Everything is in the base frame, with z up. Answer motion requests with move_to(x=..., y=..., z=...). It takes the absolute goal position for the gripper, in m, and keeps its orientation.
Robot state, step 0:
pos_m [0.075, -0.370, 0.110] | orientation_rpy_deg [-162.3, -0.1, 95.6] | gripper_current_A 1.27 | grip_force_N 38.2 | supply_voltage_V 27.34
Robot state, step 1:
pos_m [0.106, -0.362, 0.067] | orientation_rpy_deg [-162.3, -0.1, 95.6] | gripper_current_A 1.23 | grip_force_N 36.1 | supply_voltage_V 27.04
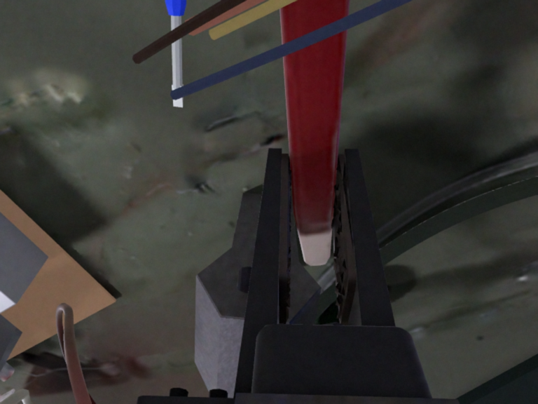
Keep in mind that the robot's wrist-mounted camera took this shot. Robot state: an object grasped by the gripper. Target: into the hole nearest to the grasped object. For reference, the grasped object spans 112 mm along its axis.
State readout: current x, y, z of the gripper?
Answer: [0.106, -0.362, 0.067]
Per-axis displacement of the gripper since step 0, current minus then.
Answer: [0.031, 0.008, -0.043]
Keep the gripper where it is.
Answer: move_to(x=0.106, y=-0.362, z=0.067)
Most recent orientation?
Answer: [-162.3, -0.1, 95.6]
